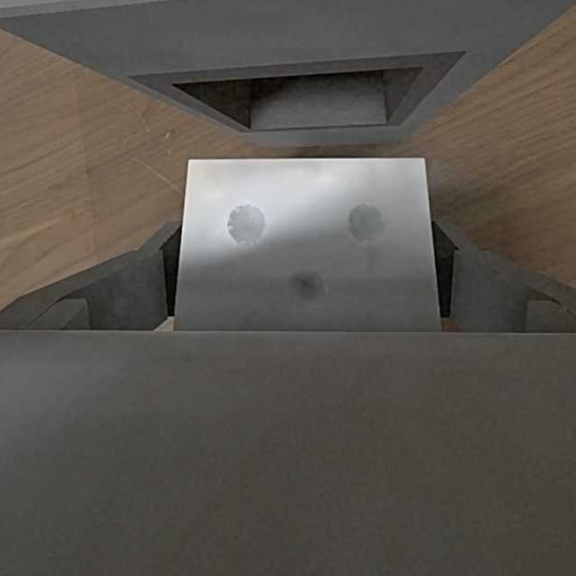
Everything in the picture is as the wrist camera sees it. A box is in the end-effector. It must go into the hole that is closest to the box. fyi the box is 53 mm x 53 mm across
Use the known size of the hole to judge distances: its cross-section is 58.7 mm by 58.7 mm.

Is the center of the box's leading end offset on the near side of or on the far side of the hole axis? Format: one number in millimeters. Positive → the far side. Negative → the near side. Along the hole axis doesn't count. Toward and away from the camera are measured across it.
0.1

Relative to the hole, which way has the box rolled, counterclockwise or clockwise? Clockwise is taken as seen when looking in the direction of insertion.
Clockwise
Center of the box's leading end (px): (308,166)
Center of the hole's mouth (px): (307,108)
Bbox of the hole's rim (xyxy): [169, 66, 424, 129]
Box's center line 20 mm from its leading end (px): (308,234)
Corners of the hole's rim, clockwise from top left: (169,83), (424,66), (386,123), (250,129)

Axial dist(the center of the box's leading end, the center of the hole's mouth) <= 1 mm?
No
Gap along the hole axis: 18.7 mm
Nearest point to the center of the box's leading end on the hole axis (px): (308,166)
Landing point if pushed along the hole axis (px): (307,108)
